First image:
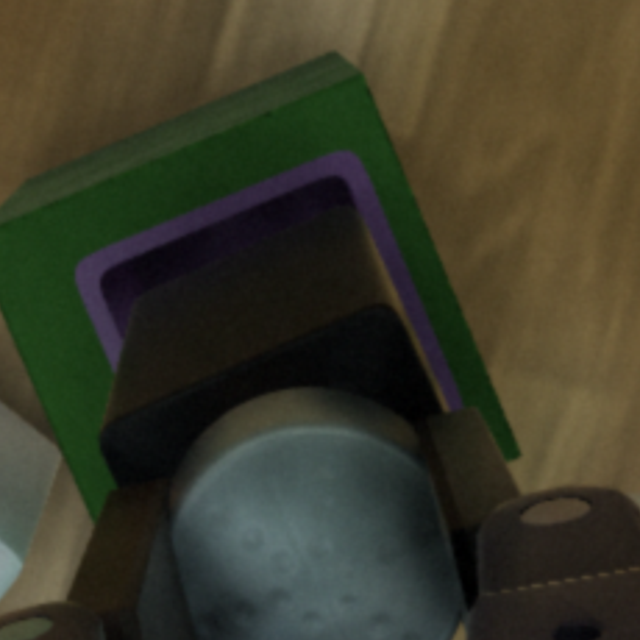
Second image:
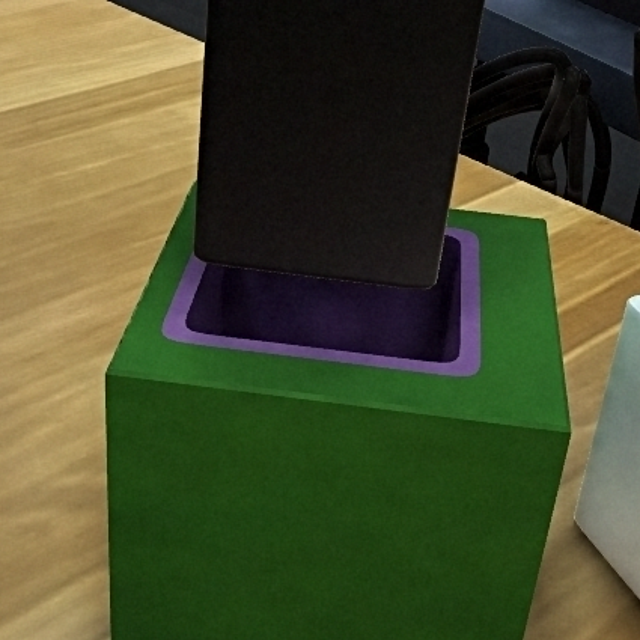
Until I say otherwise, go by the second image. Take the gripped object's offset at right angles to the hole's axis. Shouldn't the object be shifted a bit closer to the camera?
Yes

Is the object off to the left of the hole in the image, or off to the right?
It's off to the left.

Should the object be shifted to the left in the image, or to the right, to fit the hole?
It should be shifted to the right.

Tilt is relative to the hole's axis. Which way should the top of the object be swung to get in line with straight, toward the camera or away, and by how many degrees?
Toward the camera, 3°

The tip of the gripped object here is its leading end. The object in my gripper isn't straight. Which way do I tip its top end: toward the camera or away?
Toward the camera.

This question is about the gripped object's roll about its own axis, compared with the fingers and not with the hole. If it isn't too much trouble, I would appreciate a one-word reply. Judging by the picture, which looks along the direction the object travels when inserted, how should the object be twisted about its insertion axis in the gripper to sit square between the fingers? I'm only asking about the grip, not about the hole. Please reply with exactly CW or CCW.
CW

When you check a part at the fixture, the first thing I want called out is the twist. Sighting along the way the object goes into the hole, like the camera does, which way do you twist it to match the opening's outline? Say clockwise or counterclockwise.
clockwise

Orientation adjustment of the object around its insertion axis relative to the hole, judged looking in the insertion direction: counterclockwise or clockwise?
clockwise
